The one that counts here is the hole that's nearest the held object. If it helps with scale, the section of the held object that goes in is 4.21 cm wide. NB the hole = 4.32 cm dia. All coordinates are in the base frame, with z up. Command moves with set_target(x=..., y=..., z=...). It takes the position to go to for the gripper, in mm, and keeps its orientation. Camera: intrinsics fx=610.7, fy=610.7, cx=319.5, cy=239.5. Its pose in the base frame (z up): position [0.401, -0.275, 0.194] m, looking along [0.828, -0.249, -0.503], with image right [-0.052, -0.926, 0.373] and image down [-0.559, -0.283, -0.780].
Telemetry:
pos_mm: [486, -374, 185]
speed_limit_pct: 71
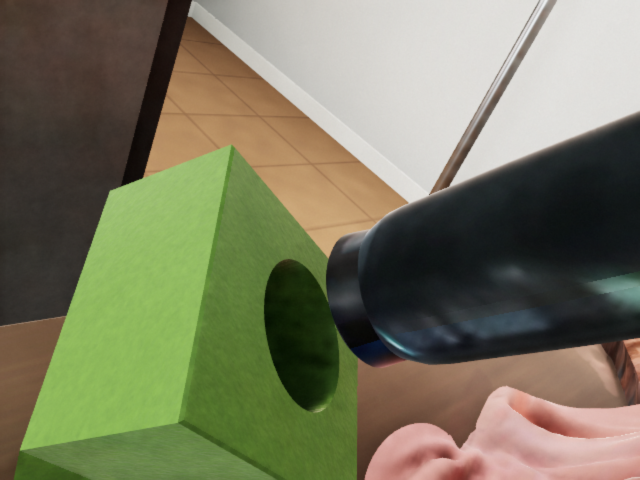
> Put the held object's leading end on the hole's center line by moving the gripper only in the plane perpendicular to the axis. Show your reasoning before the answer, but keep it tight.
Now at [486, -374, 185]
Move by [-4, -2, -3]
x: 486 - 4 = 482
y: -374 - 2 = -376
z: 185 - 3 = 182
So: set_target(x=482, y=-376, z=182)

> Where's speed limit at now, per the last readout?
71%
